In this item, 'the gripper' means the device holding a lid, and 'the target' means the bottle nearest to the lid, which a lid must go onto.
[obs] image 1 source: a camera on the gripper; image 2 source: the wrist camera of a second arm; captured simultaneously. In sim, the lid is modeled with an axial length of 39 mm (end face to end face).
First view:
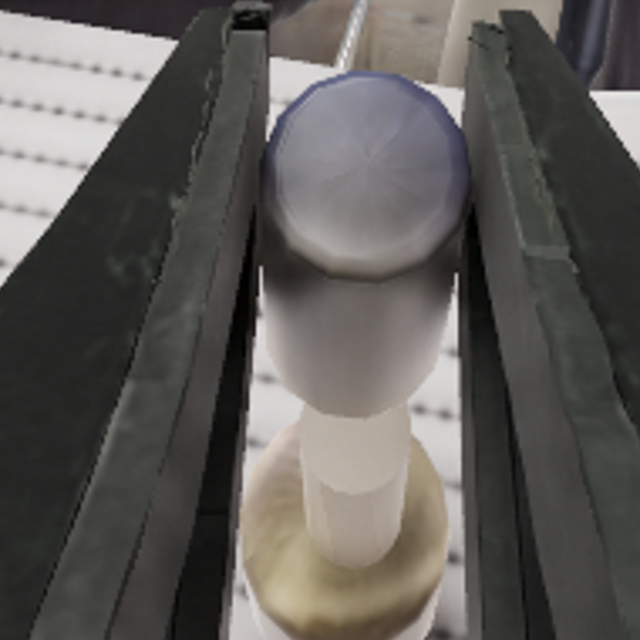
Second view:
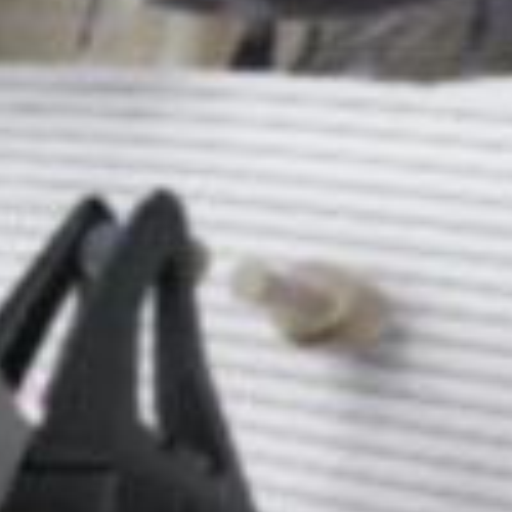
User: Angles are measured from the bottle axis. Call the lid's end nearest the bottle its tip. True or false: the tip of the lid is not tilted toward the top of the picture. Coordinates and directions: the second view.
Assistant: False
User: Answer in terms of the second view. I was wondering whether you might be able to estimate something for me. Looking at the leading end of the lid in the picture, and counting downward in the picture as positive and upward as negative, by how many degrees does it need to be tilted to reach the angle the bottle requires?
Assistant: +5°
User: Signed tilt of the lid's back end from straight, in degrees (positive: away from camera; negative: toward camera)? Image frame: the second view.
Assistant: -3°
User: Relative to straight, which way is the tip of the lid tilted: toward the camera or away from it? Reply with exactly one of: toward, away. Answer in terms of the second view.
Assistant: away
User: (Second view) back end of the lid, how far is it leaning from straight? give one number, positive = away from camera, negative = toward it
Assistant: -3°
